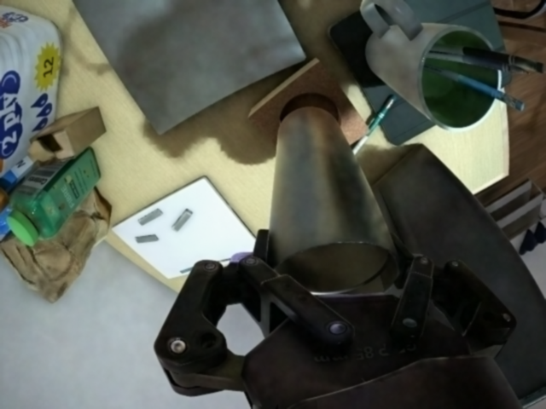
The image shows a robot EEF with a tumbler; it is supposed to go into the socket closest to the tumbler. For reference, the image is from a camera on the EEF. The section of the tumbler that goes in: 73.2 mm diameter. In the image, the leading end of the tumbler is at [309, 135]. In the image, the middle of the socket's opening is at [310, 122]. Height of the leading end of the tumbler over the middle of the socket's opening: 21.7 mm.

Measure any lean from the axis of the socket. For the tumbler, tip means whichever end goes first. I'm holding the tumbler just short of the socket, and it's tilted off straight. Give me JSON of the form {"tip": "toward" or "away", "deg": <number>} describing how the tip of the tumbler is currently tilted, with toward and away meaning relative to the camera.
{"tip": "toward", "deg": 2}
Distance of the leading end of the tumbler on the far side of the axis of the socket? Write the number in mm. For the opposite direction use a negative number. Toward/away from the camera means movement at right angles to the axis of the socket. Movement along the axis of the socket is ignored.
+7.4
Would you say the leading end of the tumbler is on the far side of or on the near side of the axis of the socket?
far side
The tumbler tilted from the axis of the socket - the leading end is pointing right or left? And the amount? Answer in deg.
0°
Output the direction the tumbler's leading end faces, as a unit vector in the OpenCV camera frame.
[0.04, -0.66, 0.75]
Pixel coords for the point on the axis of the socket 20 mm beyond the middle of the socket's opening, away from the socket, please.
[312, 128]
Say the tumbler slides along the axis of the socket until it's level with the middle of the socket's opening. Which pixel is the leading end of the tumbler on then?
[307, 128]
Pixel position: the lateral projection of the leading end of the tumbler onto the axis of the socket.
[312, 129]
